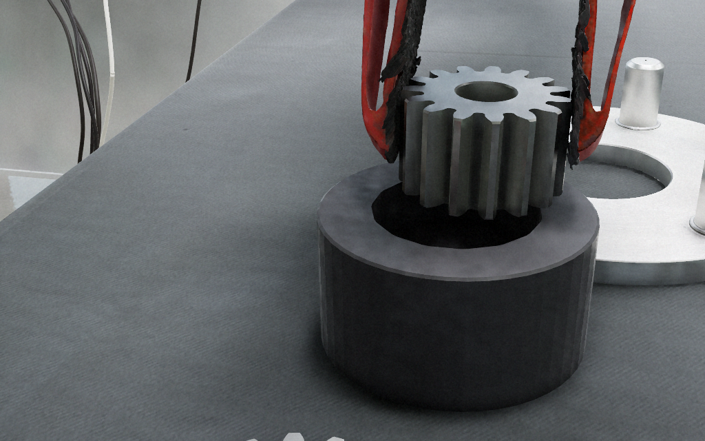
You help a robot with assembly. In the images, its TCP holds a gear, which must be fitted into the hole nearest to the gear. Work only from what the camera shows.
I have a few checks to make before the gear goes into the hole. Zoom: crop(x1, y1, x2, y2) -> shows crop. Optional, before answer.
crop(300, 0, 660, 360)
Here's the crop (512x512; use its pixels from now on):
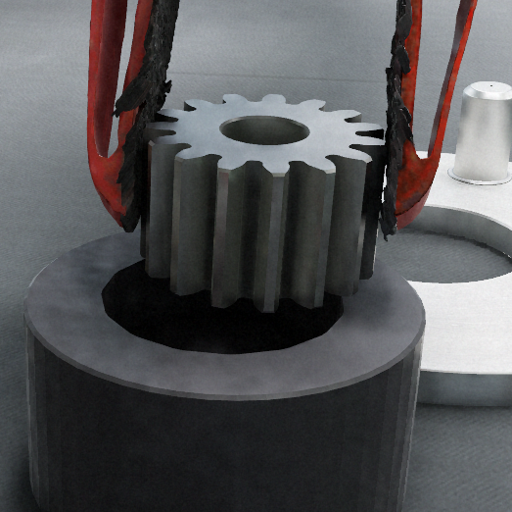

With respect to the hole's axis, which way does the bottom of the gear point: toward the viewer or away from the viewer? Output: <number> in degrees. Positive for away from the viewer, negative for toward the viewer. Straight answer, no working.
1

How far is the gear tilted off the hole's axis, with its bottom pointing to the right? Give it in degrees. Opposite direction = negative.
-1

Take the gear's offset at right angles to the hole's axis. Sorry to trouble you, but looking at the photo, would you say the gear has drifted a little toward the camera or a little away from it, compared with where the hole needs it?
away

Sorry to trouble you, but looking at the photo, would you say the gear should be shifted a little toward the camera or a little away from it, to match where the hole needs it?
toward
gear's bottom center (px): [255, 260]
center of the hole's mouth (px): [221, 297]
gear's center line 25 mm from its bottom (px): [264, 130]
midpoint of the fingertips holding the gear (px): [255, 231]
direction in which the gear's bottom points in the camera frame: [0.00, 0.89, 0.46]
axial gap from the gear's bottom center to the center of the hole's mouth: 3.7 mm
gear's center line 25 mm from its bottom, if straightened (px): [262, 130]
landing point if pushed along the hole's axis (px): [254, 279]
